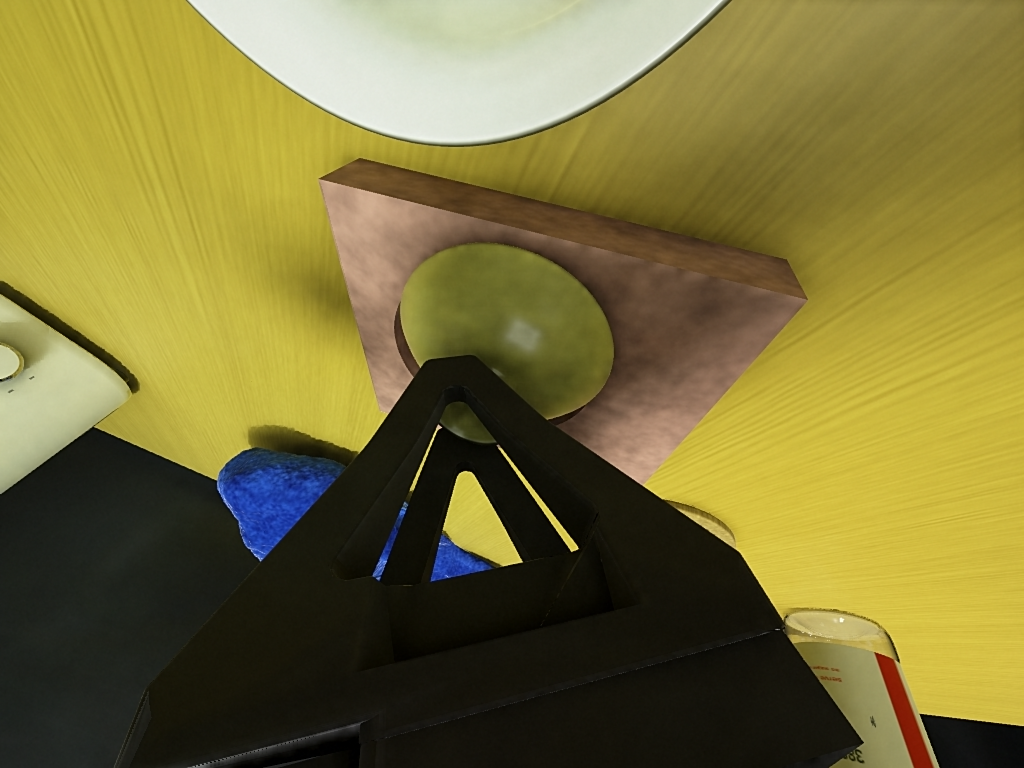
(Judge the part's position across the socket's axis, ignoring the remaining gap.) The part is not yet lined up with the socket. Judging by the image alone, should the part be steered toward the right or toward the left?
Toward the left
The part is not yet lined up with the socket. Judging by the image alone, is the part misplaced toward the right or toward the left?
Toward the right
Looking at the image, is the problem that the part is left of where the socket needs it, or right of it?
It's right of it.
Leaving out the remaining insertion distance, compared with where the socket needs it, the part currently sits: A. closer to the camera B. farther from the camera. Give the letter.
A
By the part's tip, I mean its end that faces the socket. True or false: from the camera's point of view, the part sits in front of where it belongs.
True
